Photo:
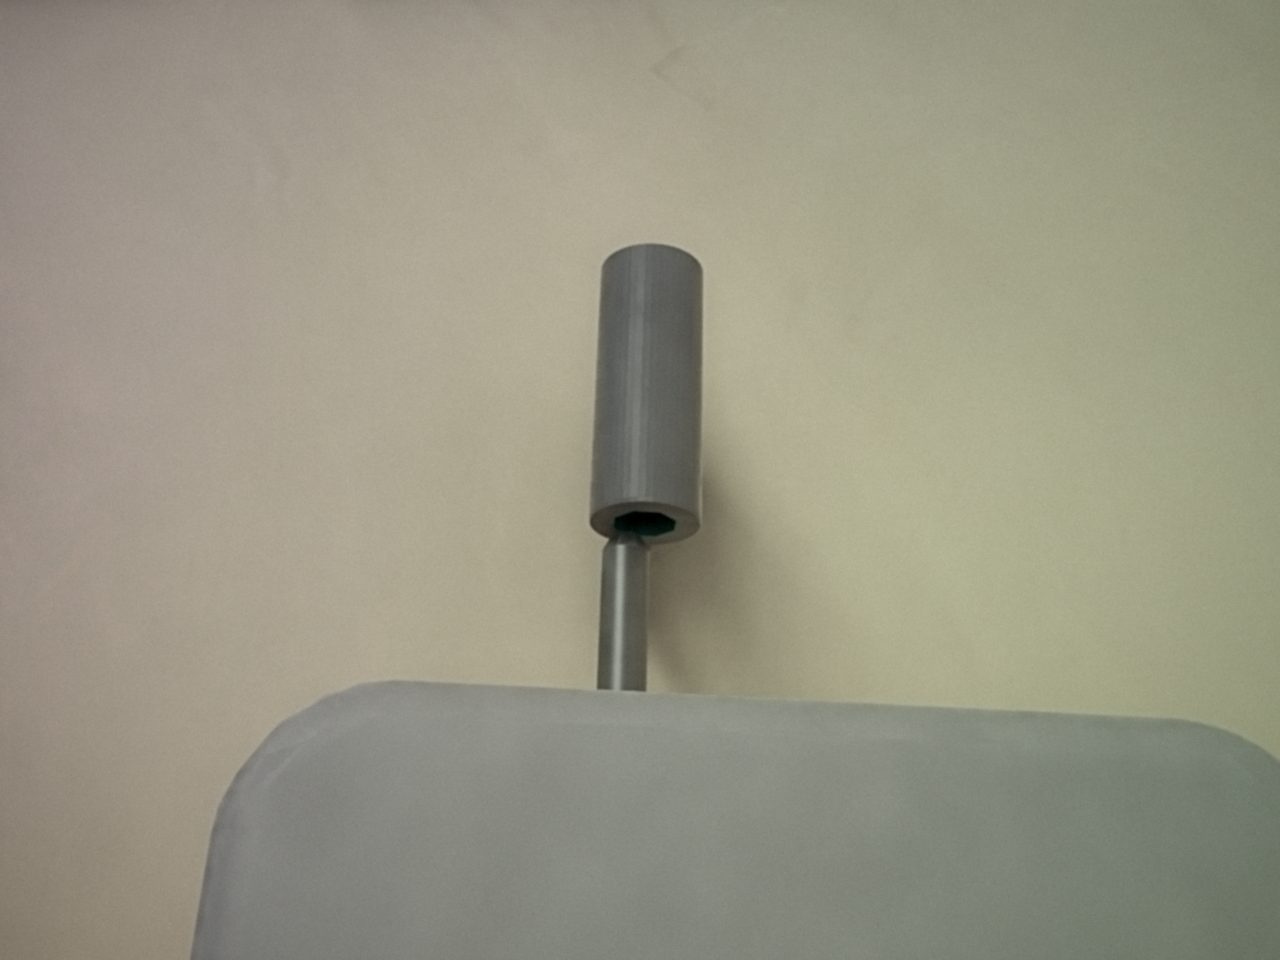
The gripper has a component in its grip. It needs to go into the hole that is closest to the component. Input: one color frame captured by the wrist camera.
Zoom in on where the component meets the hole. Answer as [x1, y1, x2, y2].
[540, 440, 790, 690]
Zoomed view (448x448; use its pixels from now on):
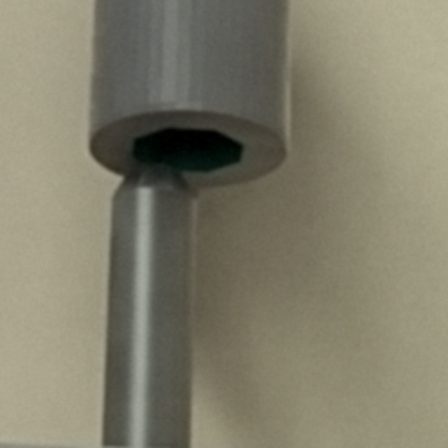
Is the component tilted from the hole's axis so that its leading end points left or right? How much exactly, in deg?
0 deg
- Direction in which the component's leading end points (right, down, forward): [0.03, -0.90, 0.43]
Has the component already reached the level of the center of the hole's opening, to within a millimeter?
Yes
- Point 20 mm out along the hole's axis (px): (181, 384)
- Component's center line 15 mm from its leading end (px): (149, 342)
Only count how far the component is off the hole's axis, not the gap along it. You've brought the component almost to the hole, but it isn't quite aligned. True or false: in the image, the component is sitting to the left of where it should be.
True
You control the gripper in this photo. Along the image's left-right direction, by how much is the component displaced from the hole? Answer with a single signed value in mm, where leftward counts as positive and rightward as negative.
+3 mm
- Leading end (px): (154, 171)
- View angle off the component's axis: 67 deg
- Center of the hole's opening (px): (187, 150)
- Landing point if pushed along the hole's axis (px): (154, 167)
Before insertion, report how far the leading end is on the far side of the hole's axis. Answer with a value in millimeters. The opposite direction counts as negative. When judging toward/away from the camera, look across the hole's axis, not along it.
+4
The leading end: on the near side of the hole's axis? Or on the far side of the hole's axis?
Far side
